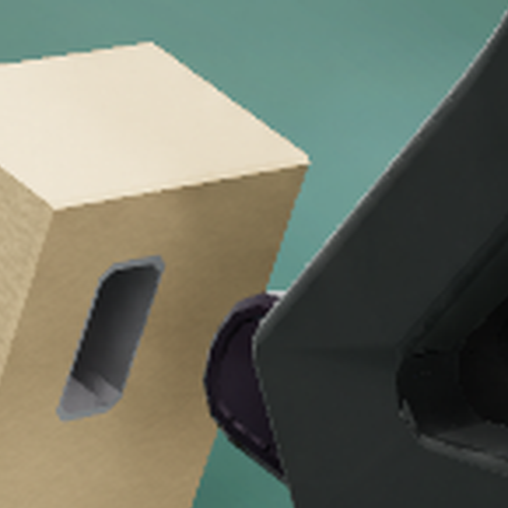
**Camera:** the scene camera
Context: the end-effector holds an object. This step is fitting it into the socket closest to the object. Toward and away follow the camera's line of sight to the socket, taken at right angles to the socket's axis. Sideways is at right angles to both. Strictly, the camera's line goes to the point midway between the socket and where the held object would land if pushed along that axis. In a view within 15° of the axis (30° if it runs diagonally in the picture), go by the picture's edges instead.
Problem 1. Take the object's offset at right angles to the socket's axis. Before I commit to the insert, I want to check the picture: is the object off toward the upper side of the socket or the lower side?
It's off toward the upper side in the picture.
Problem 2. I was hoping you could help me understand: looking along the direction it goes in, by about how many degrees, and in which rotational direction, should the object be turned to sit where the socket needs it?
8° counterclockwise
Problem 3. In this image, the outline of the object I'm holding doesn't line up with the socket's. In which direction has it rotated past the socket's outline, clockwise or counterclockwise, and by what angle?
Clockwise, 8°.
